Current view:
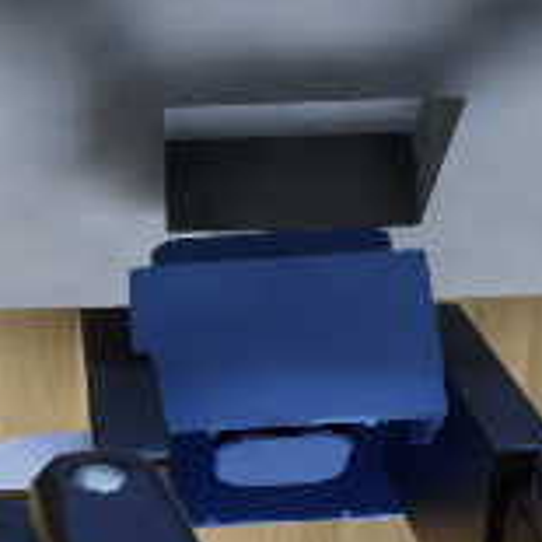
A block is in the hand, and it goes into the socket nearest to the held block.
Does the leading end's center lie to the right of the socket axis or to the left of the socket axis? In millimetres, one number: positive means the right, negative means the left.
-5

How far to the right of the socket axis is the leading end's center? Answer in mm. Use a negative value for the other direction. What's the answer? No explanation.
-5

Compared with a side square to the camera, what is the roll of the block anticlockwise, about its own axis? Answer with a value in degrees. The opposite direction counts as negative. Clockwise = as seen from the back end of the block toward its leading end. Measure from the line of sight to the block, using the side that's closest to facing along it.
-5

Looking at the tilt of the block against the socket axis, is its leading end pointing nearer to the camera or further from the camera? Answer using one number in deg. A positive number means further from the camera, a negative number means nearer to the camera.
6

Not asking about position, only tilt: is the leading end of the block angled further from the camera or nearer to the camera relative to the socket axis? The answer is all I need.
further
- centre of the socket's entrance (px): (302, 171)
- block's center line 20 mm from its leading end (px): (281, 445)
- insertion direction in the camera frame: [0.00, -0.95, 0.32]
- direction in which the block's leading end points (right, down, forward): [-0.02, -0.91, 0.42]
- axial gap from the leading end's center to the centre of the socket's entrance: 15 mm
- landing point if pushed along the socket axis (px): (260, 174)
